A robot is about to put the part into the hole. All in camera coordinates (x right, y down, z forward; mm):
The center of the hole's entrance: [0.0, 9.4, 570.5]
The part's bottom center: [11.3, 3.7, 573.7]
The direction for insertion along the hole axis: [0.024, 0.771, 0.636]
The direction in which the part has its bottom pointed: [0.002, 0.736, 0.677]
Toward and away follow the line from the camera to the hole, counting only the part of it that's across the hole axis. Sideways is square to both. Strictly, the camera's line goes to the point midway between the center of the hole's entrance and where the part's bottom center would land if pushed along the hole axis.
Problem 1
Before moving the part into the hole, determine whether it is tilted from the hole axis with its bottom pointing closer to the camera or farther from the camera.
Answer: farther
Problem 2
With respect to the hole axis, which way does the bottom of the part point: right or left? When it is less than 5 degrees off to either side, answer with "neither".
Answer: neither
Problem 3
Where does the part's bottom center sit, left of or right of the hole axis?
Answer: right
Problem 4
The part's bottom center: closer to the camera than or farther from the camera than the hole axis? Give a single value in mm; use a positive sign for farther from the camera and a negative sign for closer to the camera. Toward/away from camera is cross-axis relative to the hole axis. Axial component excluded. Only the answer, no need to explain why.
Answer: 6.0
